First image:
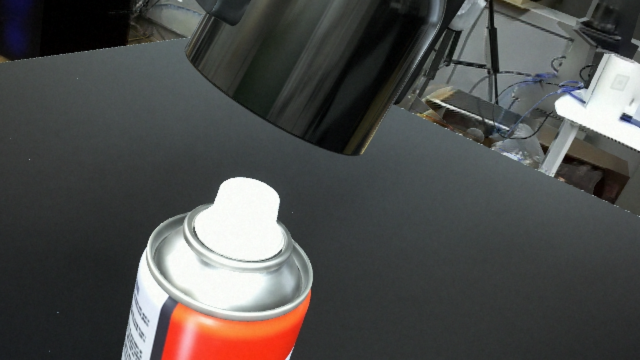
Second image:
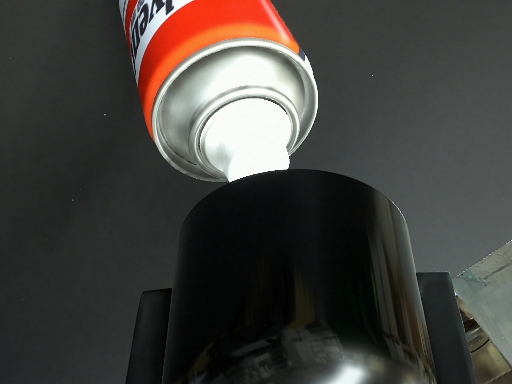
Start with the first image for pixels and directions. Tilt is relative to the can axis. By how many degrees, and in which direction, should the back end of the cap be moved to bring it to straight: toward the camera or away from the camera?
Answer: 8°, toward the camera
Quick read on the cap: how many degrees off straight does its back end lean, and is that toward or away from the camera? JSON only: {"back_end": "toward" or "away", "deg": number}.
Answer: {"back_end": "away", "deg": 8}
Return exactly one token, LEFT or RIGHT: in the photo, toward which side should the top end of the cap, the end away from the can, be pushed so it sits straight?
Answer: LEFT
